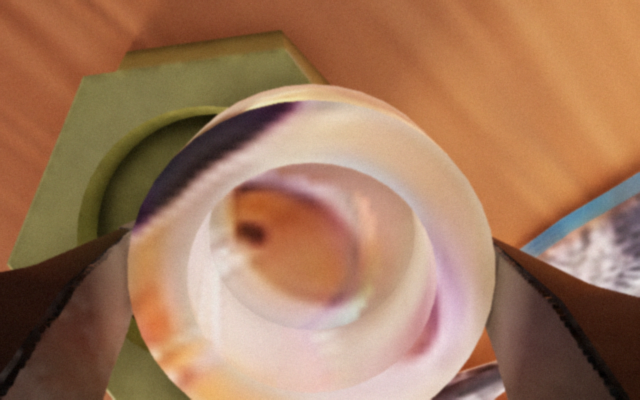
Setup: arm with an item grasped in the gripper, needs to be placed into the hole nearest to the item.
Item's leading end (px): [312, 236]
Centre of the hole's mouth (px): [207, 236]
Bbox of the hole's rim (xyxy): [77, 106, 337, 365]
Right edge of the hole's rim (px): [337, 235]
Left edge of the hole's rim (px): [76, 236]
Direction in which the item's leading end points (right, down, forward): [-0.01, -0.28, 0.96]
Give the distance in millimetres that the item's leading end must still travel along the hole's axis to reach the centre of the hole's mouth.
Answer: Unclear when looking along the axis: probably 8 to 21 mm. A look from the side would settle it.
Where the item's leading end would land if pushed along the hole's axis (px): [312, 231]
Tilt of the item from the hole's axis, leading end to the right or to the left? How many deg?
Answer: 0°
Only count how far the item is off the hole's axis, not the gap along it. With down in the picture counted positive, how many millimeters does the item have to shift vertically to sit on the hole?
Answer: 1 mm
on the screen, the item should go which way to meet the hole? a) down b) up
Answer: a
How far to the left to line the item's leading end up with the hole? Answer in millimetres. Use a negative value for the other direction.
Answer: 20
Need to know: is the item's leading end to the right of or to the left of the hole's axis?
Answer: Right
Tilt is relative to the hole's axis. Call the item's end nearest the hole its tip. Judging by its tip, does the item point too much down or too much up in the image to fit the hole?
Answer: up
